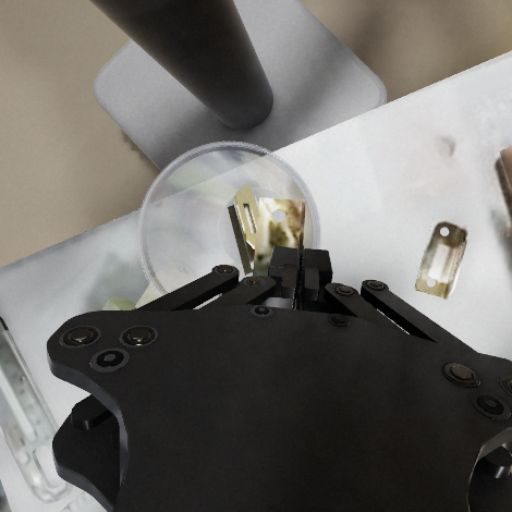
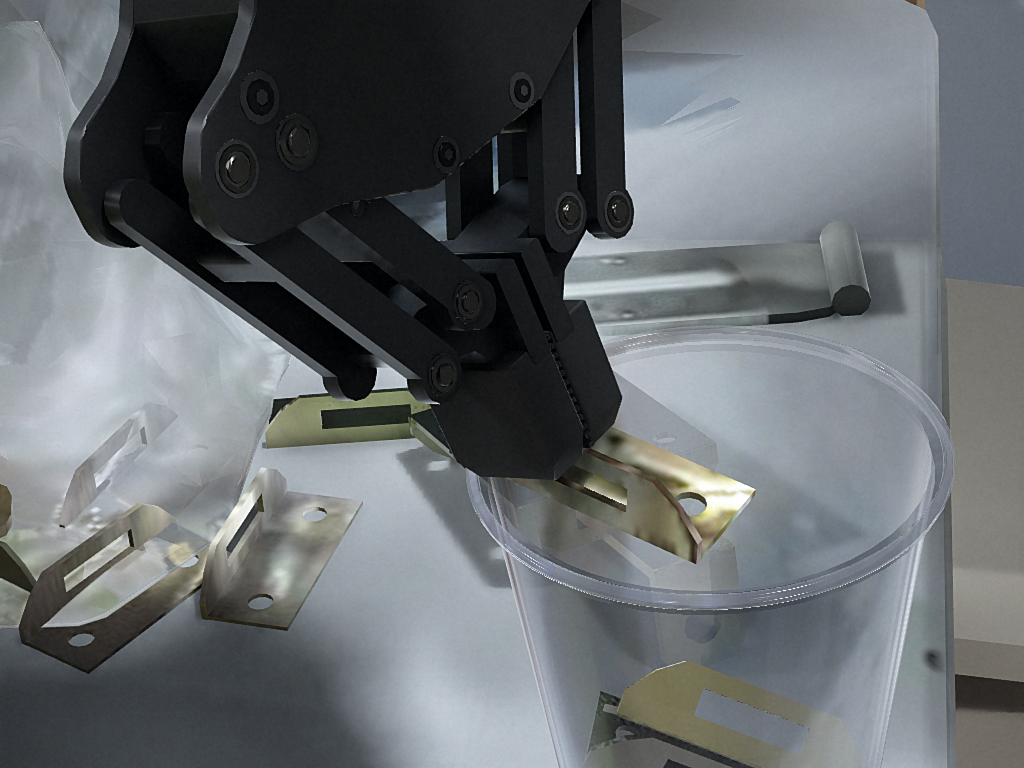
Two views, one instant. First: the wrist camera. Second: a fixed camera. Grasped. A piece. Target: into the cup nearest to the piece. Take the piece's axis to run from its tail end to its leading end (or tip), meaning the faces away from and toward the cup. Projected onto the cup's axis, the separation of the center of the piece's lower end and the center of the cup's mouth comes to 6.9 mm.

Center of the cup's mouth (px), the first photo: [226, 234]
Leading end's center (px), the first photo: [278, 254]
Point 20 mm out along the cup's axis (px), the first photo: [212, 237]
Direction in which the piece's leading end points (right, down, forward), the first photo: [0.00, 0.18, 0.98]
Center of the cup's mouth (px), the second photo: [709, 451]
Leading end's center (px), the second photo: [601, 475]
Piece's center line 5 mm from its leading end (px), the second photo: [602, 448]
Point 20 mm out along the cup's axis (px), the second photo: [705, 334]
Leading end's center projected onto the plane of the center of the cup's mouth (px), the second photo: [603, 515]
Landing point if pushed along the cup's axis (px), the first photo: [280, 253]
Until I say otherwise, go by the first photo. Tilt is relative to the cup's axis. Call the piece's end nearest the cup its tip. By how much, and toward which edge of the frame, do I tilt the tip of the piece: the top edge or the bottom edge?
8.1° toward the top edge
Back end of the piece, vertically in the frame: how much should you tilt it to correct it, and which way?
8.1°, down
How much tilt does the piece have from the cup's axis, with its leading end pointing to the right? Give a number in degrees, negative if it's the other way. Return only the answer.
-5.1
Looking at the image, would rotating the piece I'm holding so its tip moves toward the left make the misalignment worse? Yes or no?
Yes
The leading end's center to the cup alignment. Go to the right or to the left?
Left
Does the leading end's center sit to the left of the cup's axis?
No
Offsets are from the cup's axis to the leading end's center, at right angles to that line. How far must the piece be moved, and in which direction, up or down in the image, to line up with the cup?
7 mm up
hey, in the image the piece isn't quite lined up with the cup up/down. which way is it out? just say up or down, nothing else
down
